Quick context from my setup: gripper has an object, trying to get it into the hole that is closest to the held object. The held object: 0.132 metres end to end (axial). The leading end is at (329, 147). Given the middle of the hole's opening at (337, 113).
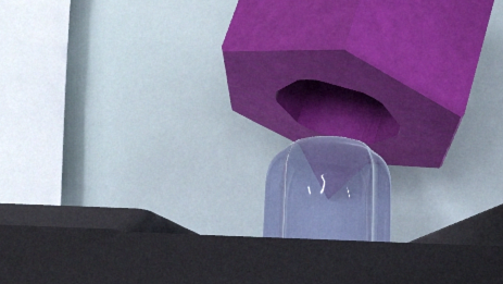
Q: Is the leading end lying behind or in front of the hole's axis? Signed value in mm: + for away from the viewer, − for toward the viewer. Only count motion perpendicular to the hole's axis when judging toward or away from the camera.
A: -6.4

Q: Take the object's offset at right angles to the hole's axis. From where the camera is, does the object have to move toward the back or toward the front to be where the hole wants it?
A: back

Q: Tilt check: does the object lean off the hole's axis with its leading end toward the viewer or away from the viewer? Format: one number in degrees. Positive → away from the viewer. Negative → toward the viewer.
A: 3

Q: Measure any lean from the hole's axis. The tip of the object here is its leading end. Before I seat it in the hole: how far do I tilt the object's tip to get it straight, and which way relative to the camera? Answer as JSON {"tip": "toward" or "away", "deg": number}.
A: {"tip": "toward", "deg": 3}

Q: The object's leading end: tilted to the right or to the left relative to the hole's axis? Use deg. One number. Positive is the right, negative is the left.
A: -14

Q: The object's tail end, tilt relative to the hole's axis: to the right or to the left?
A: right
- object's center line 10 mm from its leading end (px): (327, 210)
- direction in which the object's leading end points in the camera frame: [0.03, -0.94, 0.34]
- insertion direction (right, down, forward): [0.28, -0.91, 0.30]
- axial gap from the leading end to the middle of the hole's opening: 8.7 mm
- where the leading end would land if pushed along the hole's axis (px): (344, 97)
